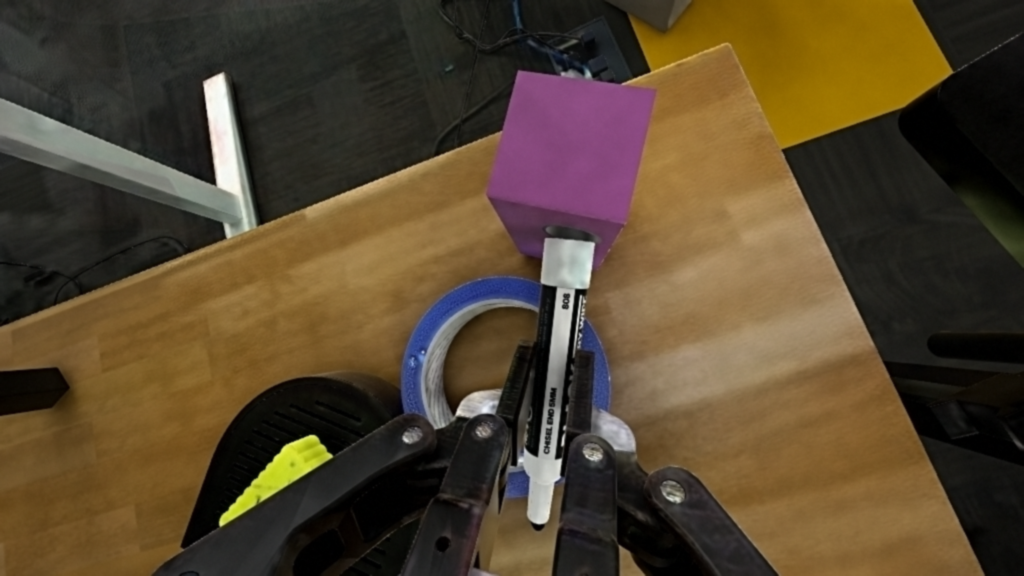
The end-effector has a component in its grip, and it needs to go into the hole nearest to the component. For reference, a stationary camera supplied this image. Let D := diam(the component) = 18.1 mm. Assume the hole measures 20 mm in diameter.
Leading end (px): [569, 240]
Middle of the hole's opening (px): [571, 235]
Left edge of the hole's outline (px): [545, 229]
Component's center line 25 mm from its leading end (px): [562, 307]
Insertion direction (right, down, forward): [0.24, -0.97, 0.07]
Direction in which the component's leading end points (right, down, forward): [0.10, -0.99, -0.12]
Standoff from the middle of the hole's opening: 2.8 mm
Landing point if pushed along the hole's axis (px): [571, 232]
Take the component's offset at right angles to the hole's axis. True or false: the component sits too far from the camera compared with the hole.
False
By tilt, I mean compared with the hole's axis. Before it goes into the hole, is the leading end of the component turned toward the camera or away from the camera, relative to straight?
toward
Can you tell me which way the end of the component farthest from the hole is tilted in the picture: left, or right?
Right
